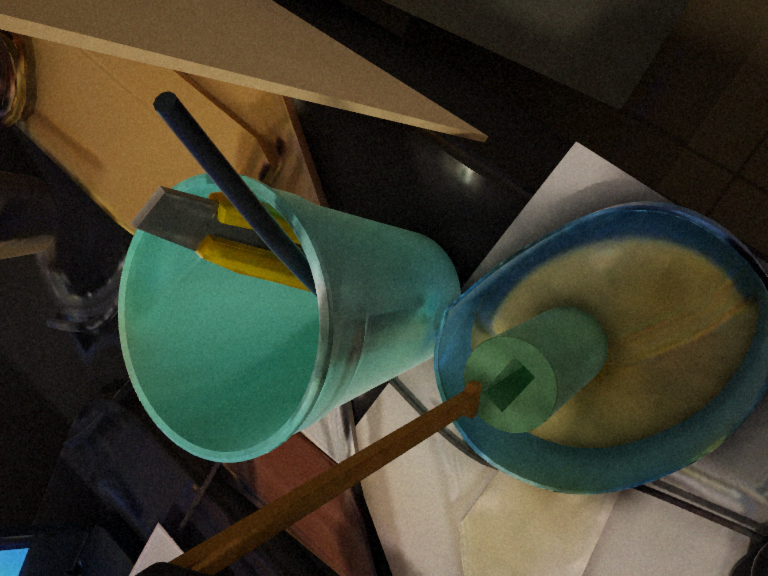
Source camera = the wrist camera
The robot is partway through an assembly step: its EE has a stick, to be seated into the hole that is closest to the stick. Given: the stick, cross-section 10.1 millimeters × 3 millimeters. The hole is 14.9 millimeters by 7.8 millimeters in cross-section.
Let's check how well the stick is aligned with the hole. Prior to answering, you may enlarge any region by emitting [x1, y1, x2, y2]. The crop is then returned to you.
[380, 280, 580, 480]
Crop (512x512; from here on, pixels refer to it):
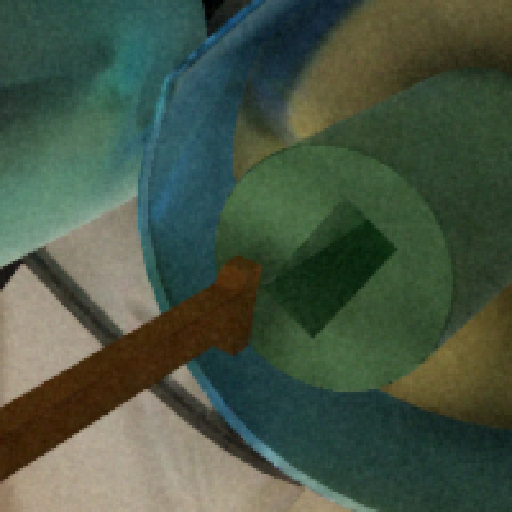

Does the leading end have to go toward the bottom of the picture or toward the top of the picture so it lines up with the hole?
Up

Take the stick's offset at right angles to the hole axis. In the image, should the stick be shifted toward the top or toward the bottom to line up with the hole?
Toward the top

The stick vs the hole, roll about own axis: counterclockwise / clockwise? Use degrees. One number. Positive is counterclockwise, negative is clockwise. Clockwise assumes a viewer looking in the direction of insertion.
29

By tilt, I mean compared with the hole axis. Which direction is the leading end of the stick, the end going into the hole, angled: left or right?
right

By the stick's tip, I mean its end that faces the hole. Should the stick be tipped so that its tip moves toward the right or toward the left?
Its tip should move toward the left.

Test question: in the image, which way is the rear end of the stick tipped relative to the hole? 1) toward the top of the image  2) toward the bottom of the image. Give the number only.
2

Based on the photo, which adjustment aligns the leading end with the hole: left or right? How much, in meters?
Right, 0.0089 m
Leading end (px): (243,300)
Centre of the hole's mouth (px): (329,268)
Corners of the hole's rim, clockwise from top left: (345,196), (398,248), (312,339), (262,288)
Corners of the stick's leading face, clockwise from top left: (237,254), (261,263), (248,345), (224,336)
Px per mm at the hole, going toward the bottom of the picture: 8.9
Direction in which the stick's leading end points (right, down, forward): [0.58, -0.17, 0.80]
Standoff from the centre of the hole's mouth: 0.0026 m
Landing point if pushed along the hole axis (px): (252,294)
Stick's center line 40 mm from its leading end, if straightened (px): (68,412)
